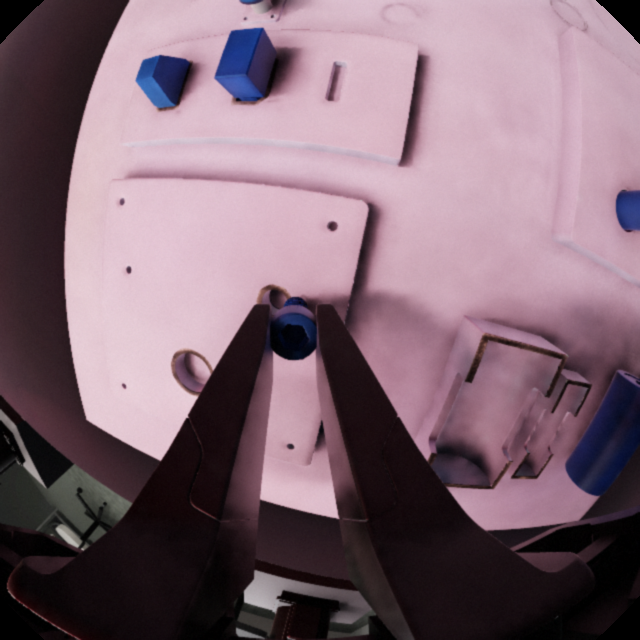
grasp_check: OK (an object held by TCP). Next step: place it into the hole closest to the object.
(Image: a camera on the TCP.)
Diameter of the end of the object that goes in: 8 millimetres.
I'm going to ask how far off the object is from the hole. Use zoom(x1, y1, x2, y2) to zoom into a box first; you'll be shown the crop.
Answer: zoom(240, 260, 380, 400)
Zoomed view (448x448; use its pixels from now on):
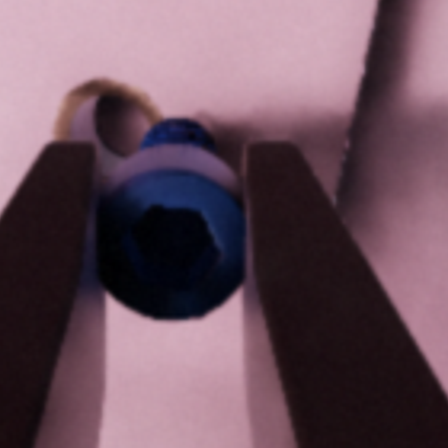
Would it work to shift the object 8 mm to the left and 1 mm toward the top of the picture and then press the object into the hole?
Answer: Not yet. Tilt the object's tail end 12 degrees to the left, pivoting on its leading end. Then make that move, and slide it straight in.
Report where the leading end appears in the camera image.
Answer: [178, 153]
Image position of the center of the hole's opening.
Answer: [109, 137]
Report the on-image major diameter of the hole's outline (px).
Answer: 87
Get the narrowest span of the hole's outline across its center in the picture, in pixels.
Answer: 80
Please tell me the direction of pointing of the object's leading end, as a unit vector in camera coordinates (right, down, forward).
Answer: [-0.06, -0.30, 0.95]
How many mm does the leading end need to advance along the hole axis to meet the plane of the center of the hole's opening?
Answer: 1 mm
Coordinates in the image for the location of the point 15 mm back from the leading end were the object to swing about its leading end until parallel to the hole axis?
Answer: [140, 193]
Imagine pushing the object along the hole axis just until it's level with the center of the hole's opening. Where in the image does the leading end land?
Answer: [181, 150]
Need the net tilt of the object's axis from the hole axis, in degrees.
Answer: 12
